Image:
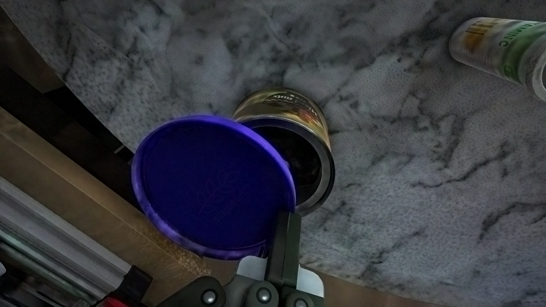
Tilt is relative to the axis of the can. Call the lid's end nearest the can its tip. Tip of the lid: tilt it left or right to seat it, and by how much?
Left by 5°
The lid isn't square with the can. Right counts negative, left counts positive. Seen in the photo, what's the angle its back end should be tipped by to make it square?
-5°
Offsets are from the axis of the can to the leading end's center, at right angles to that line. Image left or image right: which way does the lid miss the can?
Image left
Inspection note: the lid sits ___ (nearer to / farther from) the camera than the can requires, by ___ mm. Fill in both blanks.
Nearer to, 6.4 mm
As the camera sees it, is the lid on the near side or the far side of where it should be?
the near side
